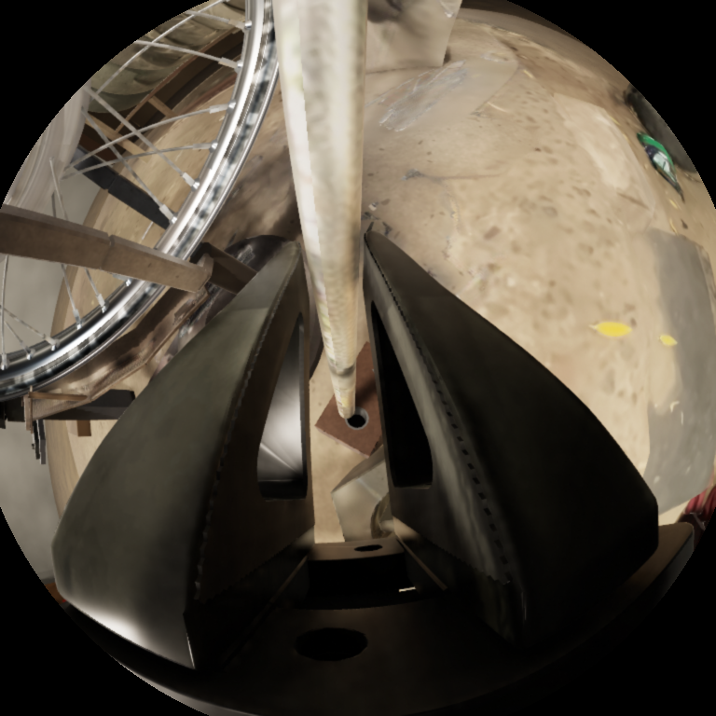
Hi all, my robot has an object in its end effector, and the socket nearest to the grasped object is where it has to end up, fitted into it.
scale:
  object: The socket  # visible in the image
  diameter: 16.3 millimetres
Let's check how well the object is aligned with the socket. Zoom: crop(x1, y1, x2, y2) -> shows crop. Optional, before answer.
crop(290, 360, 390, 460)
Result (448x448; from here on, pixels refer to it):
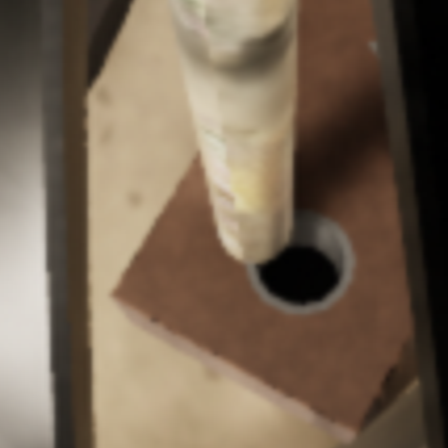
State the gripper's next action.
Shift the object 8 mm right and 6 mm down in the image. Then slide it straight in.
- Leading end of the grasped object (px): (254, 227)
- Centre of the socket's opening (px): (300, 261)
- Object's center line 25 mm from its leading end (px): (252, 194)
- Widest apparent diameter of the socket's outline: 90 px
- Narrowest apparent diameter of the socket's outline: 85 px
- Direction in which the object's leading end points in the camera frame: [-0.02, 0.41, 0.91]
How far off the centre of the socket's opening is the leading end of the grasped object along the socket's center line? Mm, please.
Unclear from nearly end-on: probably 0 to 12 mm. A look from the side would help.
